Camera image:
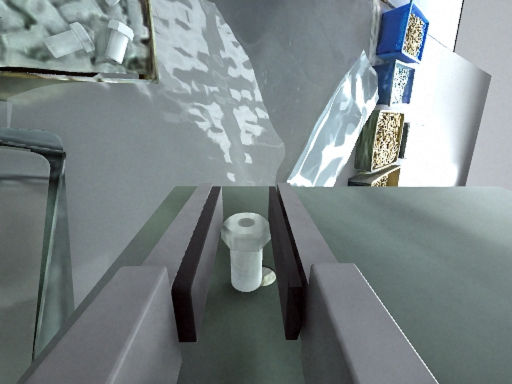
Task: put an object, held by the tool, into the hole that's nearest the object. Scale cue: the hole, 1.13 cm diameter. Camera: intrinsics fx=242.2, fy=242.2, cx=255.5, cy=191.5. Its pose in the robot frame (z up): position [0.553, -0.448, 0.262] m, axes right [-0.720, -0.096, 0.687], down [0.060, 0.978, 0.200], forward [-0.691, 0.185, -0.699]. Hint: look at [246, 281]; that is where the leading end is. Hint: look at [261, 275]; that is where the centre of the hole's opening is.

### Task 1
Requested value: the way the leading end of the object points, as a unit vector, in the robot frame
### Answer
[-0.21, 0.97, -0.10]

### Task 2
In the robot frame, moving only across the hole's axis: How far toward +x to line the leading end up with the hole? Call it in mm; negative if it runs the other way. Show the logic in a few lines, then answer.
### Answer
Move to the right ≈ 5.7 mm, along [-0.73, -0.10, 0.68]
Move away from the viewer ≈ 5.3 mm, along [-0.65, -0.22, -0.72]
x: 5.7 × -0.73 + 5.3 × -0.65 = -7.6 mm
So: -7.6

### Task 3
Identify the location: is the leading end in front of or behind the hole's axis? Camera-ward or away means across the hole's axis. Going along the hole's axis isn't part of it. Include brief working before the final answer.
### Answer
Leading end at [246, 281], hole at [261, 275]
Gap along the axis ≈ 1.9 mm
Pushed straight in, it lands at [246, 285]
Its miss has a component of 10.3 px toward the viewer
Scale that way ≈ 1.93 px/mm
Offset = 10.3 / 1.93 = 5.3 mm
So: In front

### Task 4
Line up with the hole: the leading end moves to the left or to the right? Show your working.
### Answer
Leading end at [246, 281], hole at [261, 275]
Gap along the axis ≈ 1.9 mm
Pushed straight in, it lands at [246, 285]
Its miss has a component of 15.1 px to the left
Scale that way ≈ 2.64 px/mm
Offset = 15.1 / 2.64 = 5.7 mm
So: Right

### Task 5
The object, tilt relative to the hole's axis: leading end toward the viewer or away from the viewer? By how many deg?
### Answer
0°

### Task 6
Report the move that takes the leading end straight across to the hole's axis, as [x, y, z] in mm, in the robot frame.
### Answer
[-7.6, -1.7, 0.1]

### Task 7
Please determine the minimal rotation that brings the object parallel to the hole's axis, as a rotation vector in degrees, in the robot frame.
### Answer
[0, 0, 0]
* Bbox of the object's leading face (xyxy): [231, 271, 261, 293]
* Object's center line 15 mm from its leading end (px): [246, 247]
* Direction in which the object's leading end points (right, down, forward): [-0.01, 0.92, 0.40]
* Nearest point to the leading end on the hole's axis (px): [261, 271]
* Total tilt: 1°
